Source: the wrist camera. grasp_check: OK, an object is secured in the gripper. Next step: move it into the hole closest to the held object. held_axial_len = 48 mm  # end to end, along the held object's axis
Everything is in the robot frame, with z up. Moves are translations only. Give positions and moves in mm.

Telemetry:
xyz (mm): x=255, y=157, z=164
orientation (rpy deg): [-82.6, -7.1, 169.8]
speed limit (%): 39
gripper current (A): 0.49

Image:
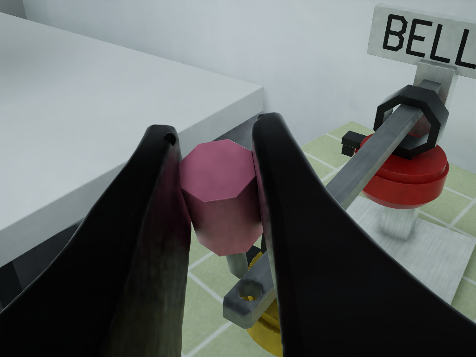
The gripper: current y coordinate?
157 mm
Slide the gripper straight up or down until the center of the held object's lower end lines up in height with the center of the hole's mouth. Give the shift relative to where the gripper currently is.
x=0, y=0, z=-2
